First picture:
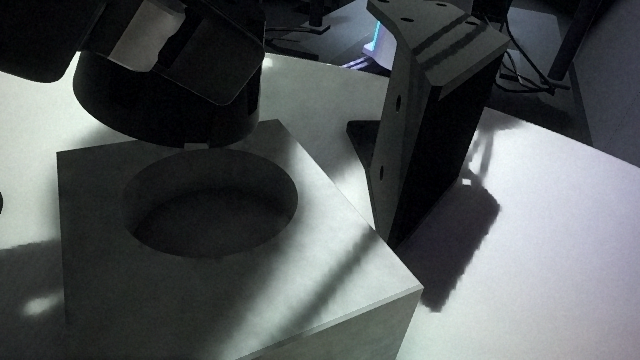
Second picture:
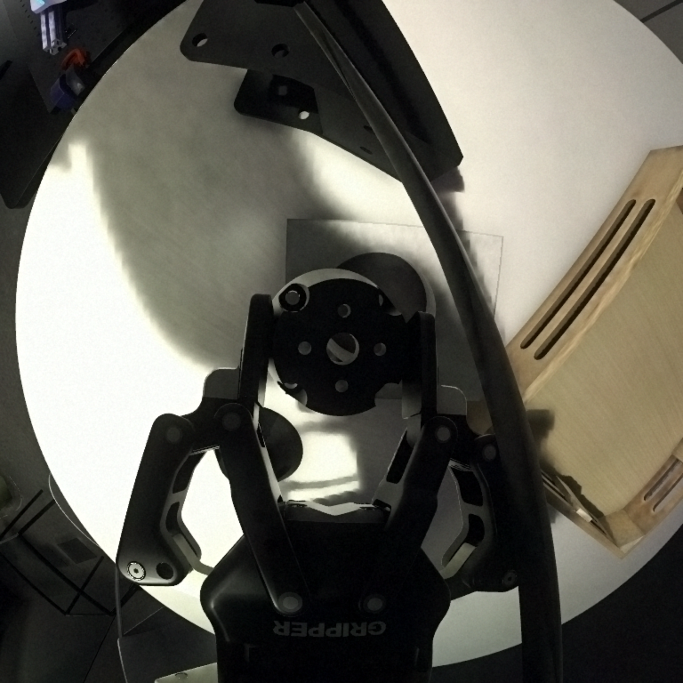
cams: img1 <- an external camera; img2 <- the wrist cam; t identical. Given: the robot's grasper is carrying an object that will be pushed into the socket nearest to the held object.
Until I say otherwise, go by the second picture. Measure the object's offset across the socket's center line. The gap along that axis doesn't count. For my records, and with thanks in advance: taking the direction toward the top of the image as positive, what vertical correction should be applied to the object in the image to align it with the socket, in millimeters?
+5.0 mm
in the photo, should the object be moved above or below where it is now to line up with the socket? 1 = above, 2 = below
1
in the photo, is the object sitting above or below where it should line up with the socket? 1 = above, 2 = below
2
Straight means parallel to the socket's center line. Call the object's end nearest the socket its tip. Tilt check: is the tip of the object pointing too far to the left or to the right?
left
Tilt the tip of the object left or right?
Right
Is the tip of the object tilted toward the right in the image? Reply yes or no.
no
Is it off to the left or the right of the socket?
left
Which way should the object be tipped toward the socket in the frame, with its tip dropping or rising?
rising
